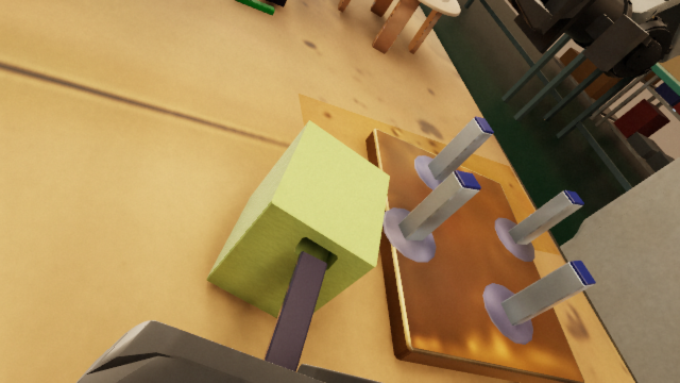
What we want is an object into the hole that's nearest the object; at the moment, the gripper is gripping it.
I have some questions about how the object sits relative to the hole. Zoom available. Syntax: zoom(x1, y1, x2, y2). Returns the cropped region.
zoom(240, 180, 430, 370)
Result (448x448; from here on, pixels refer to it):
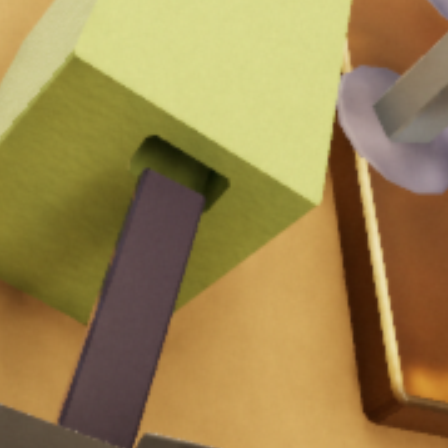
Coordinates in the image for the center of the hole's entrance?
(177, 175)
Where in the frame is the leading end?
(173, 185)
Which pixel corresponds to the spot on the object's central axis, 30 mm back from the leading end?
(97, 417)
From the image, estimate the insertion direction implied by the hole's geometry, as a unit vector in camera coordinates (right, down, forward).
[0.18, -0.63, 0.76]
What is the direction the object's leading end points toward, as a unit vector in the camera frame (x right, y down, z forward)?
[0.24, -0.76, 0.60]
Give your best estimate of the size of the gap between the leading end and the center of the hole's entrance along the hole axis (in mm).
4 mm
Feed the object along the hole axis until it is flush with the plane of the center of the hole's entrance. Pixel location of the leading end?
(179, 163)
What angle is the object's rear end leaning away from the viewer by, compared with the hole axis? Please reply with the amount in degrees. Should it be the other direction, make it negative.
12.4
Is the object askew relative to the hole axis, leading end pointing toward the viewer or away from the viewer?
Toward
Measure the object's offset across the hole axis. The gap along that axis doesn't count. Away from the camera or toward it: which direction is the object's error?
Toward the camera.
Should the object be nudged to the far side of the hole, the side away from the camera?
Yes
